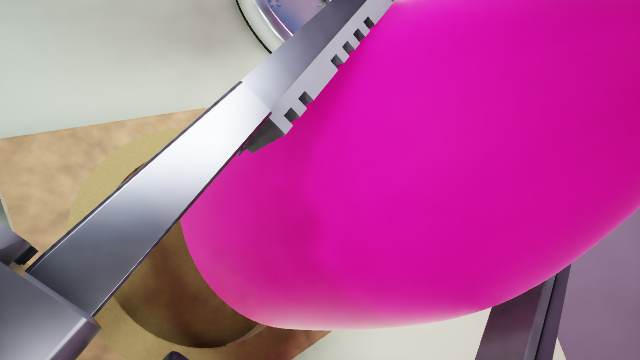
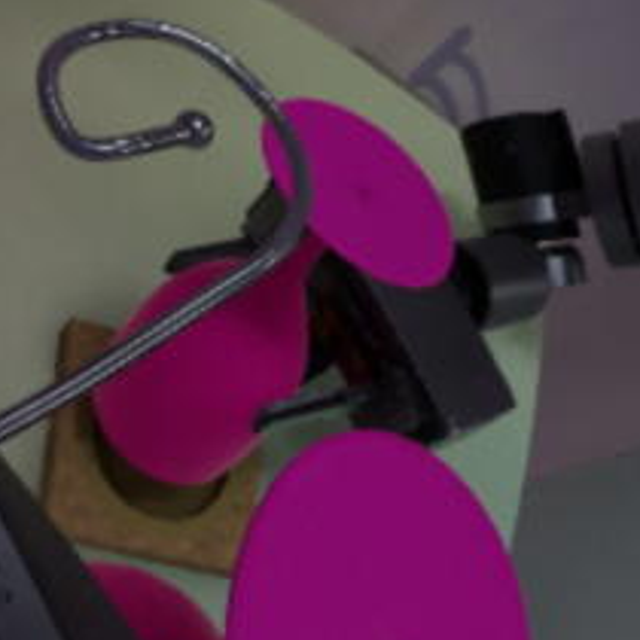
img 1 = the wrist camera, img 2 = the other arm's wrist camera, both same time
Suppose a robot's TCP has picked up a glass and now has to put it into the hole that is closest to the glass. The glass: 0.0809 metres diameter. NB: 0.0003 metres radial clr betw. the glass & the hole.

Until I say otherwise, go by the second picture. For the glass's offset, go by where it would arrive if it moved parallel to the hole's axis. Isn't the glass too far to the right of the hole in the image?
No

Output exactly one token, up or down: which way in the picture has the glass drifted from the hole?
up

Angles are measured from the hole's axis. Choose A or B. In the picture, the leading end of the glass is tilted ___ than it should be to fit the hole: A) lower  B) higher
A
